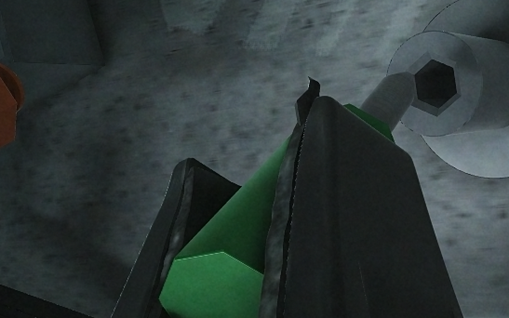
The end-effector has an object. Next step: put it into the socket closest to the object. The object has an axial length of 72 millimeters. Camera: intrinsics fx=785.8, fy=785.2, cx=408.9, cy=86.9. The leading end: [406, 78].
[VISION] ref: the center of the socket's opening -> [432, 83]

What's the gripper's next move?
Swing the object's tail end 22° toward the top of the picture and 10° further from the camera, pivoting on its leading end. Move the object 0.9 mm toward the bottom of the picture. Then slide it straight in.
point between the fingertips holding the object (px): [291, 138]
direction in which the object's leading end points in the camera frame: [0.27, -0.37, 0.89]
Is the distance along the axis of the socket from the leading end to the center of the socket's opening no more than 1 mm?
no
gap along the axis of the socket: 12.4 mm
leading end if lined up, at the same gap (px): [405, 83]
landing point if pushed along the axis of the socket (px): [433, 79]
